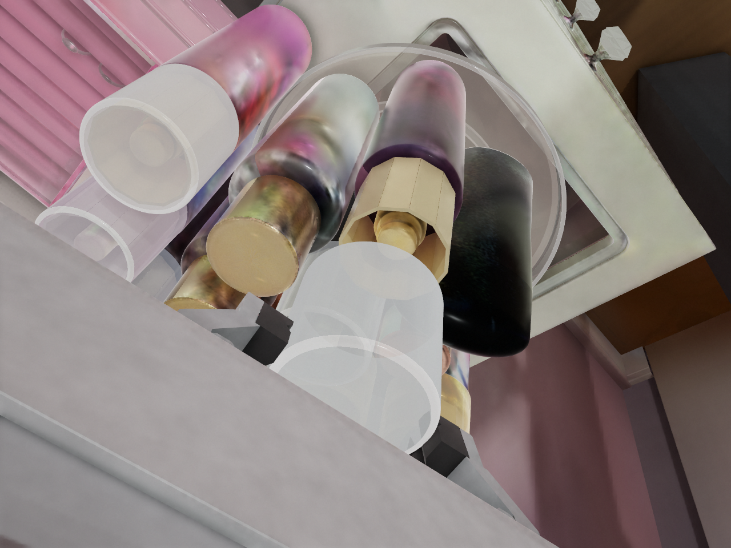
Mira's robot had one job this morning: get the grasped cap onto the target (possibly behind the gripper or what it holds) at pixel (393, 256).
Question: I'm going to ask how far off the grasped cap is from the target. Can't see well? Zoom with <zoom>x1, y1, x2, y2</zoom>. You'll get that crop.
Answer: <zoom>170, 120, 550, 500</zoom>
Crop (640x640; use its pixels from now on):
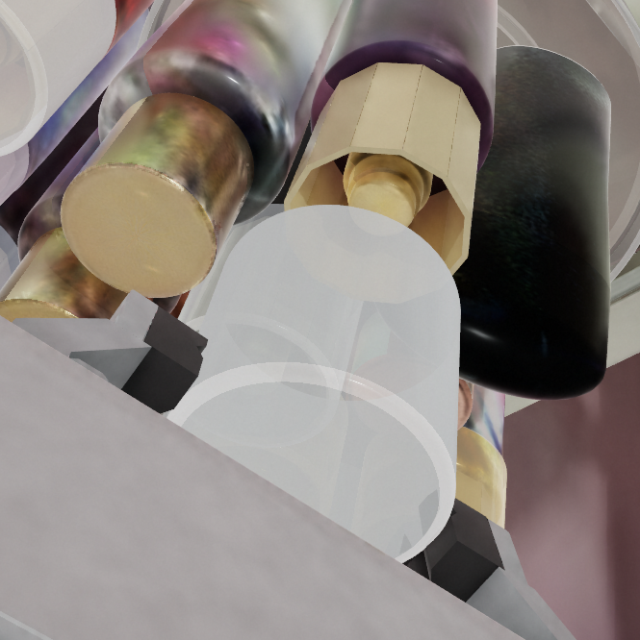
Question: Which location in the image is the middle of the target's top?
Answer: [375, 229]
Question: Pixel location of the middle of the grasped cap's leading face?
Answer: [338, 309]
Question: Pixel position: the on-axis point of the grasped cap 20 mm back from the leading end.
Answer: [323, 375]
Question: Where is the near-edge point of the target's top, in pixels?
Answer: [397, 148]
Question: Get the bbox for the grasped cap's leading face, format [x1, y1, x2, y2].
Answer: [219, 205, 460, 399]
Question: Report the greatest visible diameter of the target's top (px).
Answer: 188 px
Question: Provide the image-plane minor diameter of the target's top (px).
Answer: 153 px
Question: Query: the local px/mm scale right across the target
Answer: 4.4
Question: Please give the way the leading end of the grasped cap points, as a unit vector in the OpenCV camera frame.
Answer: [0.14, -0.56, 0.82]
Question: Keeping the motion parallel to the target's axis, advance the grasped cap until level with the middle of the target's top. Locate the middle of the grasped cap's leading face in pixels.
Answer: [360, 228]
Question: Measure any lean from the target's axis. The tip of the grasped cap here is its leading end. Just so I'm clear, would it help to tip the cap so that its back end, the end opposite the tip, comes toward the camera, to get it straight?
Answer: No
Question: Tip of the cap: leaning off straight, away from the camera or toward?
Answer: Away
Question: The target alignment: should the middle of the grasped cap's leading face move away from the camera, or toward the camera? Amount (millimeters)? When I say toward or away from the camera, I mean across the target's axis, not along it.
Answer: toward, 1 mm
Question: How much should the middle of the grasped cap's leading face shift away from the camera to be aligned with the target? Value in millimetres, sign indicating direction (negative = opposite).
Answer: -1
